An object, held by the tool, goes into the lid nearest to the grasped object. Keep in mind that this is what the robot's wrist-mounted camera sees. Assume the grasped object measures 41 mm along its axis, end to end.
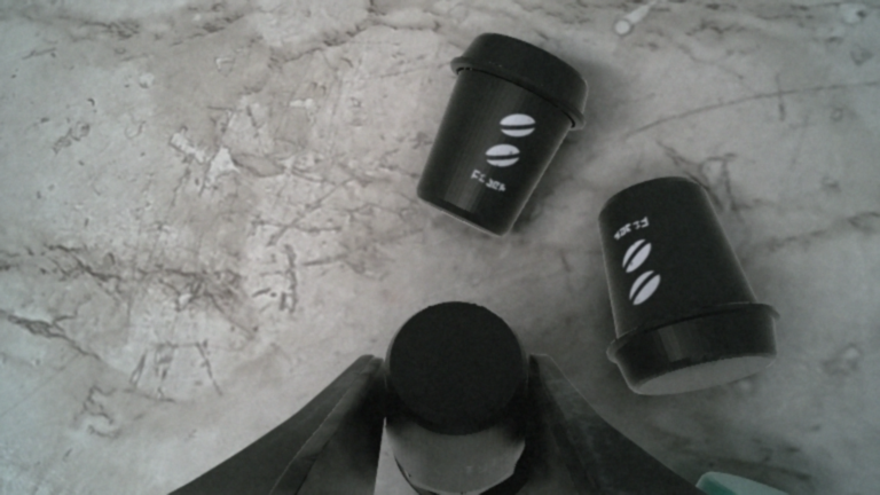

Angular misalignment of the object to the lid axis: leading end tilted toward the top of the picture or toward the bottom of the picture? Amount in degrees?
down, 17.8 degrees
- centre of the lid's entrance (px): [464, 429]
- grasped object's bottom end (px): [457, 430]
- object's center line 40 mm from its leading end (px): [455, 361]
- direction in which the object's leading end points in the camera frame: [0.03, 0.53, 0.85]
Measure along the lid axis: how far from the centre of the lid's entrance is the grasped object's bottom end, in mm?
Can't tell exactly from nearly end-on: probably 0 to 15 mm. A side view would help.
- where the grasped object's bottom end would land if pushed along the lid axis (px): [462, 429]
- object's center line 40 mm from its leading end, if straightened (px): [416, 432]
